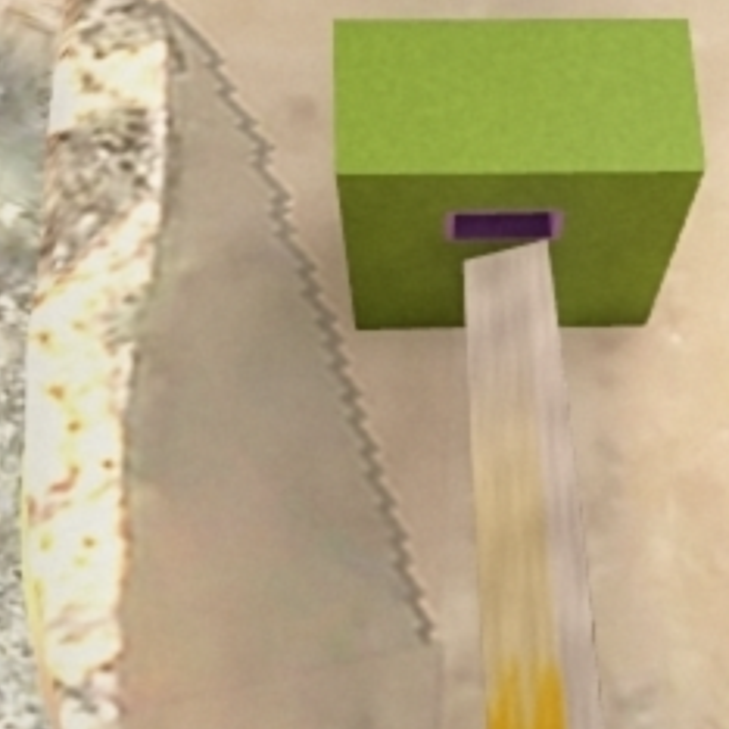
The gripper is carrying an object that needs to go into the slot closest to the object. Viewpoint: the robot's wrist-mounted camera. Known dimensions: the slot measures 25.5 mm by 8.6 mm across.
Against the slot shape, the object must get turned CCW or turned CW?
CW

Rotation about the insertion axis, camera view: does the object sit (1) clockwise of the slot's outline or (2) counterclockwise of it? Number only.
2

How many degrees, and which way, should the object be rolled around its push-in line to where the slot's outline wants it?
16° clockwise.

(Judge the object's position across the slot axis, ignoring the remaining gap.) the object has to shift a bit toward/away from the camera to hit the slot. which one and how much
away, 3 mm

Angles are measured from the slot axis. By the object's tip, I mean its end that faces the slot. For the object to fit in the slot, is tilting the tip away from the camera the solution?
No
